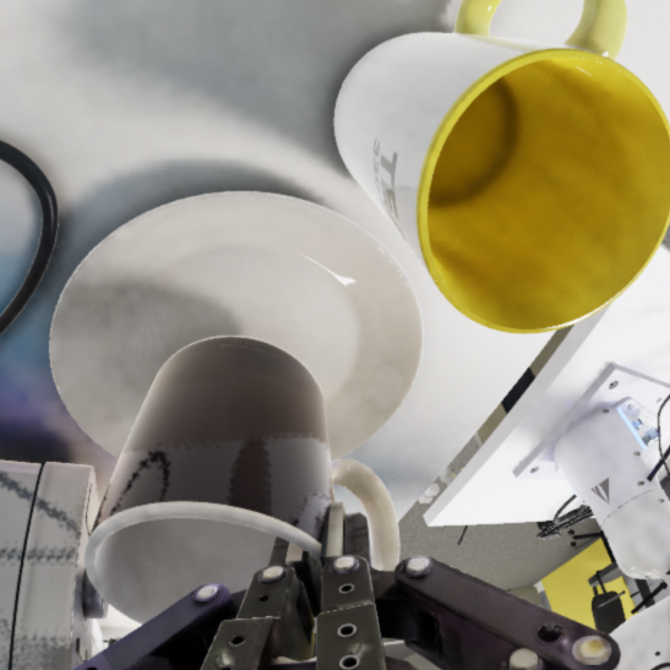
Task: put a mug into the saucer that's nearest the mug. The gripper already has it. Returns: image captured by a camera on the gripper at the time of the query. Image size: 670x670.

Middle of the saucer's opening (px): x=238, y=378
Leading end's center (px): x=237, y=411
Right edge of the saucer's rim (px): x=414, y=372
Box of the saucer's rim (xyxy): [53, 198, 419, 484]
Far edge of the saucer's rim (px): x=244, y=484
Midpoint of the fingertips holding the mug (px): x=326, y=529
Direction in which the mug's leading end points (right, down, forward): [-0.03, -0.66, 0.75]
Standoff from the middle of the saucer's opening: 11.9 mm
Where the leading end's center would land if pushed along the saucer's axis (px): x=236, y=394
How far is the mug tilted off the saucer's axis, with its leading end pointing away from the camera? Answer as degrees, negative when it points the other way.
10
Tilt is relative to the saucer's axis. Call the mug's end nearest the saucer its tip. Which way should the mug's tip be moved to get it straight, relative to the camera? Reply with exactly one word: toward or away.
toward
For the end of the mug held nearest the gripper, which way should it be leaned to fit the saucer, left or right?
right
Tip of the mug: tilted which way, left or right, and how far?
8° to the right
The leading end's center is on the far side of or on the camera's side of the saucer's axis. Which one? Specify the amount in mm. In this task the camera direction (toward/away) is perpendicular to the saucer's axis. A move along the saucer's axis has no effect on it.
Far side, 10.4 mm
